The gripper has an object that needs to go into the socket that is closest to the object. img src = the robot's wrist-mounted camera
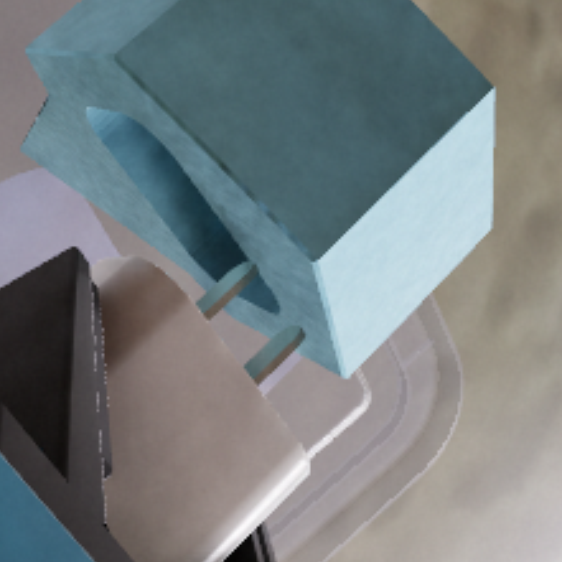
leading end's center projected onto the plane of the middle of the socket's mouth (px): (283, 290)
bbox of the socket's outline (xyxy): [86, 106, 280, 313]
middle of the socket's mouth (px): (182, 211)
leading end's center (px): (276, 296)
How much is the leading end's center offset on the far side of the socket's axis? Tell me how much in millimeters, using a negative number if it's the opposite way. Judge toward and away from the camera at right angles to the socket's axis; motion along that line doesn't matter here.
-11.5
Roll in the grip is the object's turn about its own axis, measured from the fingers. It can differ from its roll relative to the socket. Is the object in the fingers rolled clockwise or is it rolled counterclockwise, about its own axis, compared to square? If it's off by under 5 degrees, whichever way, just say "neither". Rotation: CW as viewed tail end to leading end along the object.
counterclockwise
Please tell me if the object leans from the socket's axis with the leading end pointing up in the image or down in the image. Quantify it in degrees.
down, 1.3 degrees
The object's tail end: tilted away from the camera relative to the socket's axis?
no
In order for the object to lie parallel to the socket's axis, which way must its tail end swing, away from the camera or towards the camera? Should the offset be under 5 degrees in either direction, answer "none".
away
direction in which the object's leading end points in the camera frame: [0.70, -0.67, 0.26]
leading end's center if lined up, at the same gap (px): (176, 216)
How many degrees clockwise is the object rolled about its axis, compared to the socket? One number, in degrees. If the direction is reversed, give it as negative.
-12.3
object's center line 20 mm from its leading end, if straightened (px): (183, 388)
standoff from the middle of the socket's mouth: 1.3 mm
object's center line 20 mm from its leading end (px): (184, 384)
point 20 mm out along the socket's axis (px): (93, 295)
